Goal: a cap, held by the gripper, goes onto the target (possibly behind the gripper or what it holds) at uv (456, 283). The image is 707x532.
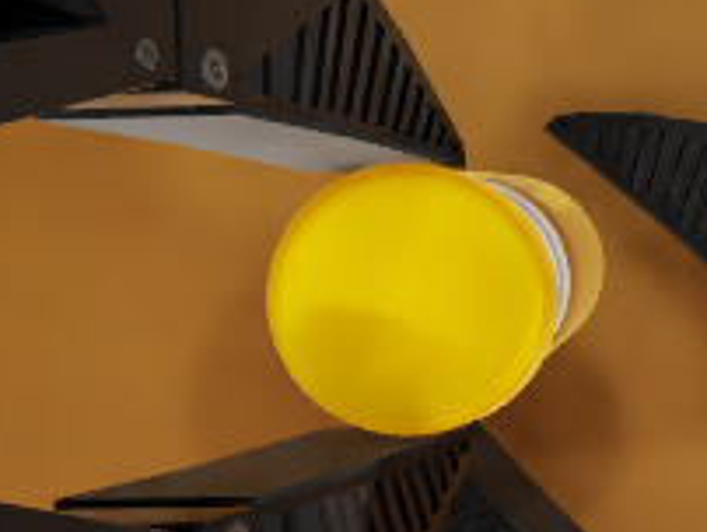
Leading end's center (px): (428, 299)
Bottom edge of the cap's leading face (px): (429, 428)
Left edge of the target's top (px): (344, 284)
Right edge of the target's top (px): (564, 282)
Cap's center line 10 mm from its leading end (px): (408, 299)
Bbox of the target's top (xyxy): [346, 178, 562, 386]
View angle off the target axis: 13.0°
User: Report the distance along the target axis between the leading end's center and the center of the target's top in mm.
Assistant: Unclear when looking along the axis: about 5 to 28 mm. A side view would help.
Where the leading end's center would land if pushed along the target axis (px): (447, 292)
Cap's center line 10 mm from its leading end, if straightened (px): (413, 304)
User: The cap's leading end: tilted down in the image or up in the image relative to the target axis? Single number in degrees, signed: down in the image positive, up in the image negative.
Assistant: 4.7
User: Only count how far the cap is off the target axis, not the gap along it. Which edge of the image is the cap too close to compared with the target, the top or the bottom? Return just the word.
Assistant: bottom
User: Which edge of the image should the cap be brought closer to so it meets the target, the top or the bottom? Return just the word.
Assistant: top
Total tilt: 6.3°
